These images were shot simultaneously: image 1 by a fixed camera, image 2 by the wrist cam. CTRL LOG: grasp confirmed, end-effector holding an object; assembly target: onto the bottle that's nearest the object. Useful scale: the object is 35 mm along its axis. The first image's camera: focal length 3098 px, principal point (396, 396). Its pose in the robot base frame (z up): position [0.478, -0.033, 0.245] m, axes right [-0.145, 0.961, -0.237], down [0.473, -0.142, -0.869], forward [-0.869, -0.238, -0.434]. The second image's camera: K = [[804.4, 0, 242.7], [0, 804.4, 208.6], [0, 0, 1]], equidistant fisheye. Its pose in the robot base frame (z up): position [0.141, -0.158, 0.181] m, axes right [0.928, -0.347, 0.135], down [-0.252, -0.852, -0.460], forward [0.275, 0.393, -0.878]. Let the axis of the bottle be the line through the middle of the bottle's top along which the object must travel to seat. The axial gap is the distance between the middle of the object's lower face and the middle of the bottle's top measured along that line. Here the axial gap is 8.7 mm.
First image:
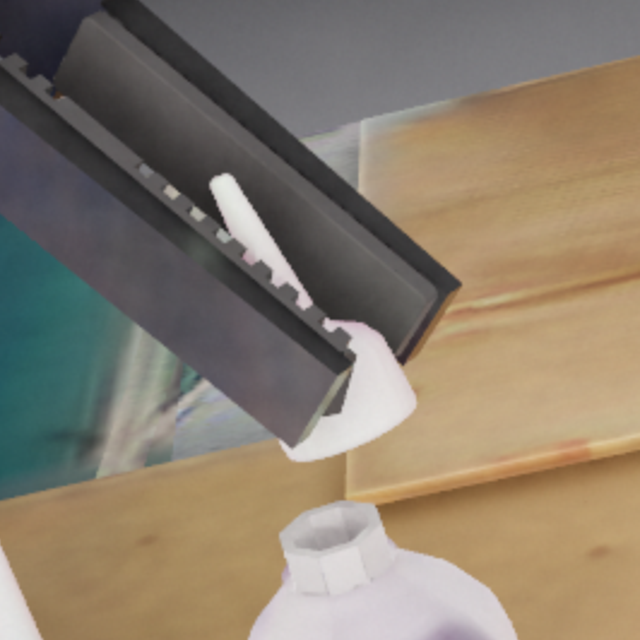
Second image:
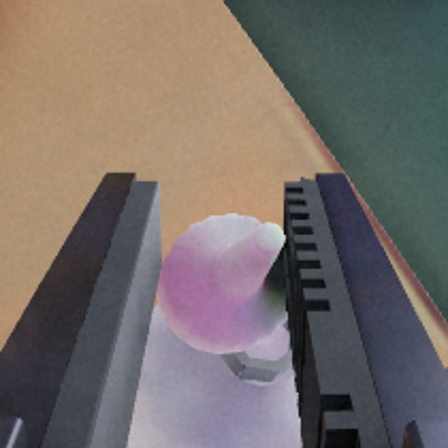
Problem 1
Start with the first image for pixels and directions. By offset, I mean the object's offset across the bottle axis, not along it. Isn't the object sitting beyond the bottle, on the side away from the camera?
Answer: Yes
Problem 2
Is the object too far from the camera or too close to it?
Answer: Too far from the camera, by 4.8 mm.
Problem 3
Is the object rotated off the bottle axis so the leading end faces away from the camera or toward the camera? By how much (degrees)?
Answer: 7.8 degrees toward
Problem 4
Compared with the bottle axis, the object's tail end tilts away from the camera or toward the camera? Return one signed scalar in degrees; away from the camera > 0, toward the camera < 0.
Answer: +7.8
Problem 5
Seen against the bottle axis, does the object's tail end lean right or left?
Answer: left
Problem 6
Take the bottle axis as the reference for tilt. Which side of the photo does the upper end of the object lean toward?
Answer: The left.
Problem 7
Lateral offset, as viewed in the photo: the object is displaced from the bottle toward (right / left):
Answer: Right
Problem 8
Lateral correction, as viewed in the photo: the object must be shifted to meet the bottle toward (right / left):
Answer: Left
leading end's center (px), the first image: (355, 432)
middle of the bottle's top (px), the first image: (330, 527)
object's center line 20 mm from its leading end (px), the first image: (279, 287)
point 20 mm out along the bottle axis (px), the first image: (287, 379)
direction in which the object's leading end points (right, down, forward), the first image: [0.43, 0.85, 0.31]
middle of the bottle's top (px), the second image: (265, 328)
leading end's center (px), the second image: (219, 290)
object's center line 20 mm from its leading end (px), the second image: (241, 264)
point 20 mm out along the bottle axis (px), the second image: (292, 272)
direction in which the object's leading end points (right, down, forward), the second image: [-0.14, 0.24, 0.96]
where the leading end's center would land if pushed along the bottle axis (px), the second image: (212, 313)
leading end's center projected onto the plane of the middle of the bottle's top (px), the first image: (373, 496)
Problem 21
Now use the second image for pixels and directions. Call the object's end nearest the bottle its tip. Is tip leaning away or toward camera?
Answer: away
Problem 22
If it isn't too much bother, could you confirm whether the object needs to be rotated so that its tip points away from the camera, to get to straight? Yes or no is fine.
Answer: No
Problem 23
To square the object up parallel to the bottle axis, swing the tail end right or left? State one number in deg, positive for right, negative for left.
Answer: -5.2
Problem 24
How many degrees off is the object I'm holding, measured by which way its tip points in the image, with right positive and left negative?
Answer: -5.2°
